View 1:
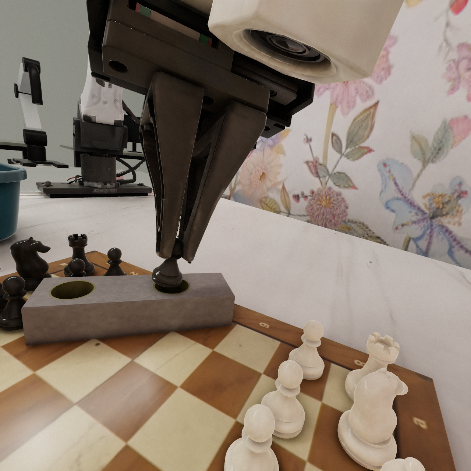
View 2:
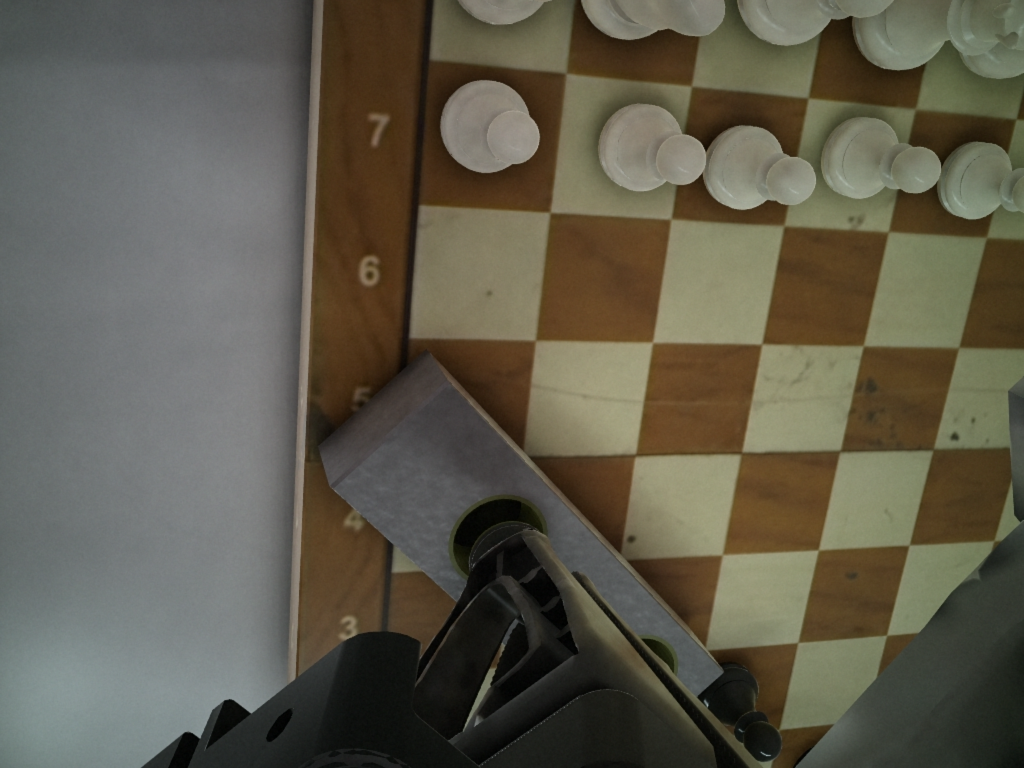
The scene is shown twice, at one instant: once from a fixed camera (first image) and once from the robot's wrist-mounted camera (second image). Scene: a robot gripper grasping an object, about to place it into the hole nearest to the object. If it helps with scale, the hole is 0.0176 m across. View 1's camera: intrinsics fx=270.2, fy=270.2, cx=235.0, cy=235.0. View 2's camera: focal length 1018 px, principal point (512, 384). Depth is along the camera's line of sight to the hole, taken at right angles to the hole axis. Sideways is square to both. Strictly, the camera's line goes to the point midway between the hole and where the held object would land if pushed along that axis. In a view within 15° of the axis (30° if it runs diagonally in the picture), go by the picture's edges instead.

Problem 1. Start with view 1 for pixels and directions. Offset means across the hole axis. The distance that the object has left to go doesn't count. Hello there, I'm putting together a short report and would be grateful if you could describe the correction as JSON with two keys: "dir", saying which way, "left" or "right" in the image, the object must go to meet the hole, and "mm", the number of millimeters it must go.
{"dir": "right", "mm": 3.0}
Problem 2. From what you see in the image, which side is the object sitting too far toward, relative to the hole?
The left
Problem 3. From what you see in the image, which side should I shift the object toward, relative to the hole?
The right
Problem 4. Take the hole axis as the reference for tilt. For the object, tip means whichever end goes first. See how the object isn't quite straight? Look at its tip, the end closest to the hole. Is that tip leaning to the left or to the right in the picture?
Left
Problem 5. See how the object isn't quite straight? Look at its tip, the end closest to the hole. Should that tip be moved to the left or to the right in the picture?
Right
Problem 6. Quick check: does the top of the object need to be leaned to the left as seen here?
Yes.
